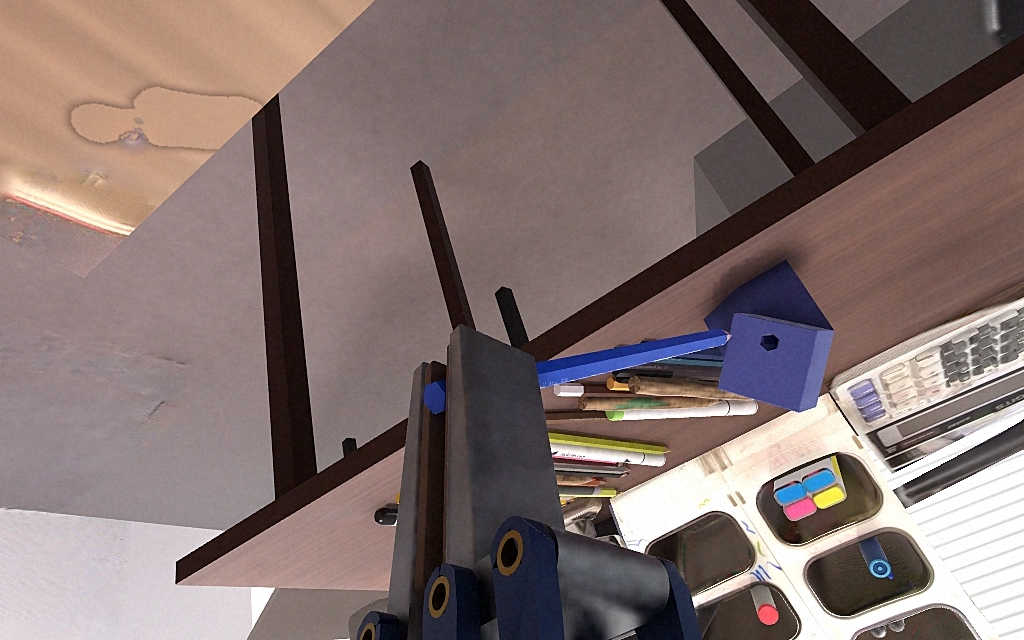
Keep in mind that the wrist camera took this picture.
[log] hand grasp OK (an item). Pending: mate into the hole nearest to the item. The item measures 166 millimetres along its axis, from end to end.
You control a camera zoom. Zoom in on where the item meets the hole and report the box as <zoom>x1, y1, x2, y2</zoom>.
<zoom>690, 290, 790, 390</zoom>
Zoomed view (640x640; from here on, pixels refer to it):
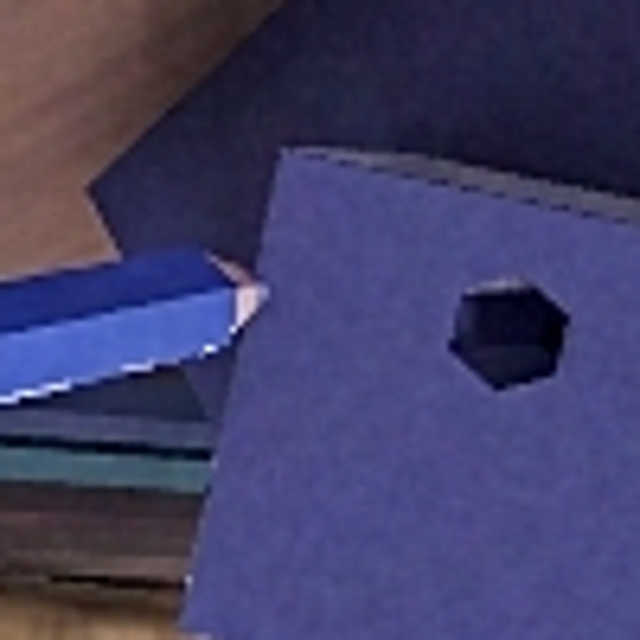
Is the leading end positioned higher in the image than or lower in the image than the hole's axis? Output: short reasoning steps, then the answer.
Leading end at [260, 287], hole at [508, 333]
Gap along the axis ≈ 31.4 mm
Pushed straight in, it lands at [432, 283]
Its miss has a component of 51.9 px toward the top of the picture
Scale that way ≈ 14.22 px/mm
Offset = 51.9 / 14.22 = 3.6 mm
Answer: Higher
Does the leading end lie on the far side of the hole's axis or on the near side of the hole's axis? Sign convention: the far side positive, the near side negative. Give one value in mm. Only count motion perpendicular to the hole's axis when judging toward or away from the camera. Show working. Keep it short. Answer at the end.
Leading end at [260, 287], hole at [508, 333]
Gap along the axis ≈ 31.4 mm
Pushed straight in, it lands at [432, 283]
Its miss has a component of 73.5 px to the far side
Scale that way ≈ 14.43 px/mm
Offset = 73.5 / 14.43 = 5.1 mm
Answer: 5.1
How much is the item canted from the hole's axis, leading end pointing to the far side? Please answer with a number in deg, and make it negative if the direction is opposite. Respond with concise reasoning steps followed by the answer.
If it were straight, the item would be seen about 22° from end-on
It's seen about 22° from end-on
Its rear end leans 22 - 22 = 0°
Answer: 0
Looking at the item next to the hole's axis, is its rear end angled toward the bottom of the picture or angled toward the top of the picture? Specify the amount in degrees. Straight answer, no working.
Down, 4°
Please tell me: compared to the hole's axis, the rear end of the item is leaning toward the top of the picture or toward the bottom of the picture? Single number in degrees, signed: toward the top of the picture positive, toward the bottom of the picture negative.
-4
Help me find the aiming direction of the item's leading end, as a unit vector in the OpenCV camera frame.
[0.65, -0.07, 0.76]
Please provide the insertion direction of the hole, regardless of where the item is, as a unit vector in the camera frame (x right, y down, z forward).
[0.65, 0.01, 0.76]
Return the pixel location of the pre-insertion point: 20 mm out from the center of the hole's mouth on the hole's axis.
[405, 338]
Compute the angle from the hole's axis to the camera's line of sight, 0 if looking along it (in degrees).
19°
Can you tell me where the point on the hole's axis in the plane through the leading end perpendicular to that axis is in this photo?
[341, 341]
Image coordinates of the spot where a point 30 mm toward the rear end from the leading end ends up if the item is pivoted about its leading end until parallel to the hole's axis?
[64, 291]
